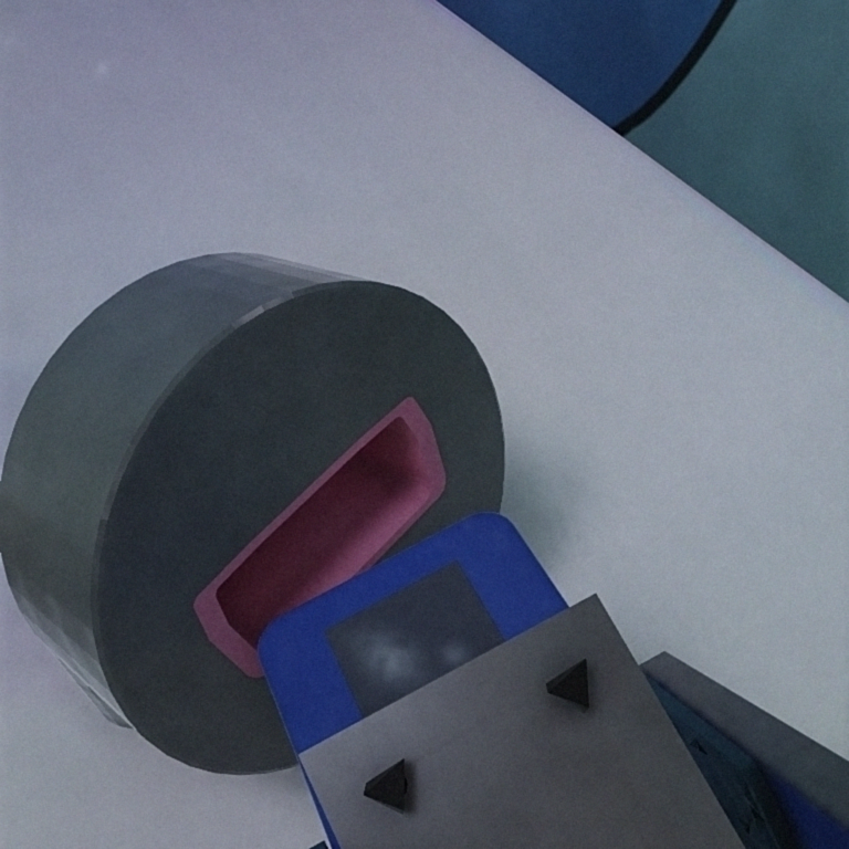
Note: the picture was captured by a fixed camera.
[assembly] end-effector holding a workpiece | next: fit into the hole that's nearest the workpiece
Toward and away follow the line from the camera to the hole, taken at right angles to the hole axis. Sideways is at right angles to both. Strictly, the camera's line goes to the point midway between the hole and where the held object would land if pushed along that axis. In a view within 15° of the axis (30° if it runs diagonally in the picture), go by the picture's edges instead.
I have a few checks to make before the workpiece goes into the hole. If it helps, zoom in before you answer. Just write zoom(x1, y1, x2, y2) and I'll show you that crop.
zoom(150, 310, 610, 770)
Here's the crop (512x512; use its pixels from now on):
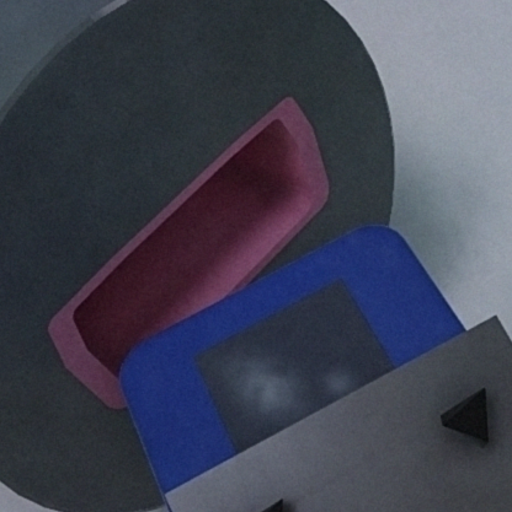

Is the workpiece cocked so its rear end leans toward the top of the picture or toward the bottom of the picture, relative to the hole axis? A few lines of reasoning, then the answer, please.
Leading end at (263, 310)
10 mm back along its center line: (284, 351)
If it were straight, that would be at (300, 330)
The difference has a component of 26.0 px toward the bottom of the picture
At about 5.77 px/mm, that's 26.0 / 5.77 = 4.5 mm
Its rear end leans asin(4.5 / 10) = 27° that way, so its leading end points toward the top of the picture
So: down

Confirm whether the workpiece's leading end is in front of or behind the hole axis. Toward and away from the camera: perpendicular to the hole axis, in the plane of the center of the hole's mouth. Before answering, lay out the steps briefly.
Leading end at (263, 310), hole at (204, 251)
Gap along the axis ≈ 18.3 mm
Pushed straight in, it lands at (200, 275)
Its miss has a component of 8.1 px away from the viewer
Scale that way ≈ 3.69 px/mm
Offset = 8.1 / 3.69 = 2.2 mm
So: behind
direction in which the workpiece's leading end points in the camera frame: [-0.41, -0.62, 0.67]
